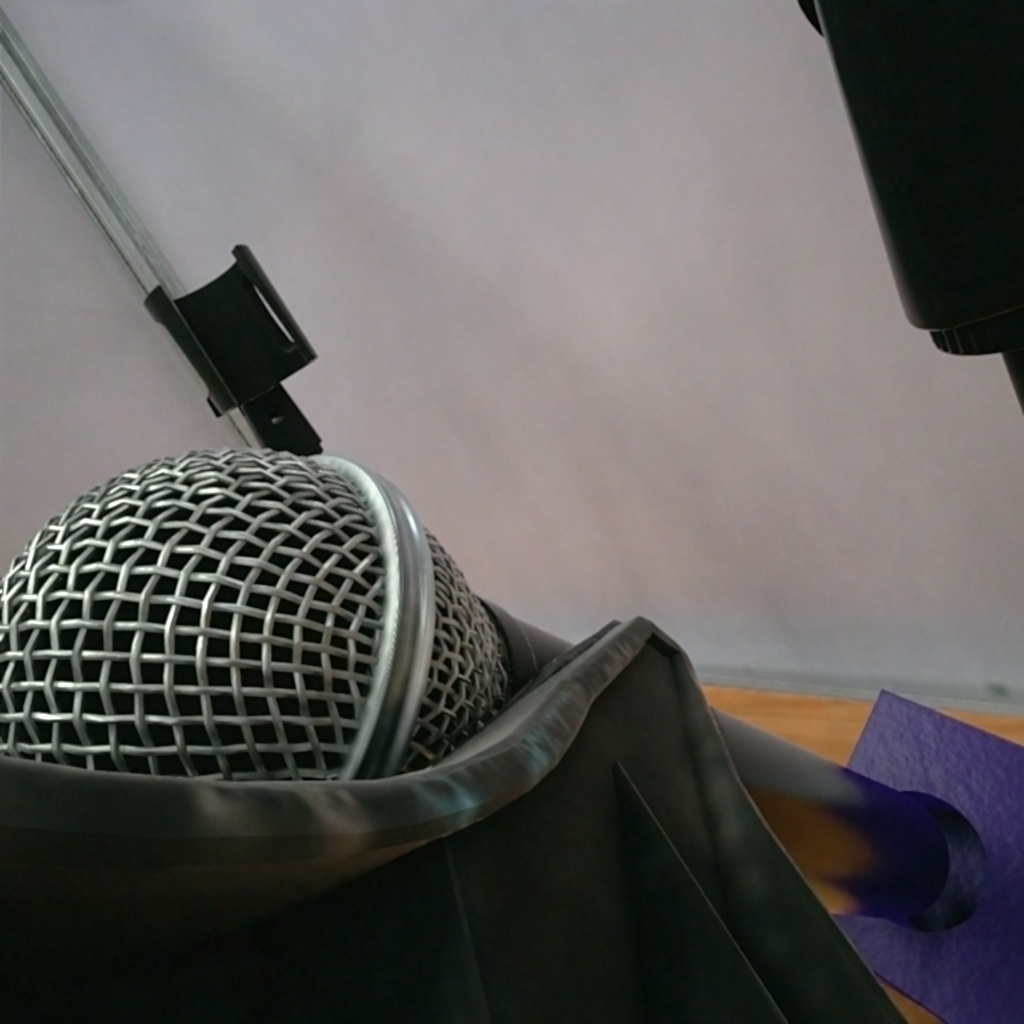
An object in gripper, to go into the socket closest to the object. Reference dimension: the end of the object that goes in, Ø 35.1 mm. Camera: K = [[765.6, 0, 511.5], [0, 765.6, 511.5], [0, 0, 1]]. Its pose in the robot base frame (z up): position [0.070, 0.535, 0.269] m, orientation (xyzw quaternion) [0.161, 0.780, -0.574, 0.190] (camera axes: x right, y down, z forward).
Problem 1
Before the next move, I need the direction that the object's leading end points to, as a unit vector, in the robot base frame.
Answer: [-0.32, -0.49, -0.81]
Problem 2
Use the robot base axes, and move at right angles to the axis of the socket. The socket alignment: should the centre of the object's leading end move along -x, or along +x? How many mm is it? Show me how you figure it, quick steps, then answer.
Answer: Move down in the image ≈ -2.0 mm, along [0.77, 0.41, -0.48]
Move farther from the camera ≈ -3.0 mm, along [0.57, -0.79, 0.22]
x: -2.0 × 0.77 + -3.0 × 0.57 = -3.2 mm
Answer: 3.2 mm -x
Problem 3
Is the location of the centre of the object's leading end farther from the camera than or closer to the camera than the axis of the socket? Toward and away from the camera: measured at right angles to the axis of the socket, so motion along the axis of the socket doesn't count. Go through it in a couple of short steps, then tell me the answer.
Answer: Leading end at (882, 850), socket at (914, 858)
Gap along the axis ≈ 16.4 mm
Pushed straight in, it lands at (901, 859)
Its miss has a component of 11.4 px farther from the camera
Scale that way ≈ 3.78 px/mm
Offset = 11.4 / 3.78 = 3.0 mm
Answer: Farther
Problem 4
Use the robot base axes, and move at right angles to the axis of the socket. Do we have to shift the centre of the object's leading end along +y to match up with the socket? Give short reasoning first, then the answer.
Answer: Move down in the image ≈ -2.0 mm, along [0.77, 0.41, -0.48]
Move farther from the camera ≈ -3.0 mm, along [0.57, -0.79, 0.22]
y: -2.0 × 0.41 + -3.0 × -0.79 = 1.6 mm
Answer: Yes
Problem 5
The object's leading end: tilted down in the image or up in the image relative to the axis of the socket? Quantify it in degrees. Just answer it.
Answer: 3° up
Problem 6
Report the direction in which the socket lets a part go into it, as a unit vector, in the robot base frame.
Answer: [-0.29, -0.44, -0.85]
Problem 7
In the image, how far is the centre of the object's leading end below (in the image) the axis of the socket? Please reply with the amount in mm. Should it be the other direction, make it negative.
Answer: 2.0
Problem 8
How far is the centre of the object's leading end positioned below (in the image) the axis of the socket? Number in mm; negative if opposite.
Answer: 2.0
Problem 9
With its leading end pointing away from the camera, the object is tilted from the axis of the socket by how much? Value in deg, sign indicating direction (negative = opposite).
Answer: 2
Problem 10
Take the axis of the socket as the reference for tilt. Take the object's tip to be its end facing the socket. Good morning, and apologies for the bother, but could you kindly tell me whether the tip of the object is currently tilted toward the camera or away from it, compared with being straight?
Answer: Away
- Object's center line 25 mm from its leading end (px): (851, 842)
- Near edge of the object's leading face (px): (948, 882)
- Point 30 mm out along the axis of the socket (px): (878, 840)
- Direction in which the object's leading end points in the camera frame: [0.65, 0.38, 0.65]
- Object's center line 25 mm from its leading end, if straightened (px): (850, 835)
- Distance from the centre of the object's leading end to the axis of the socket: 3.6 mm
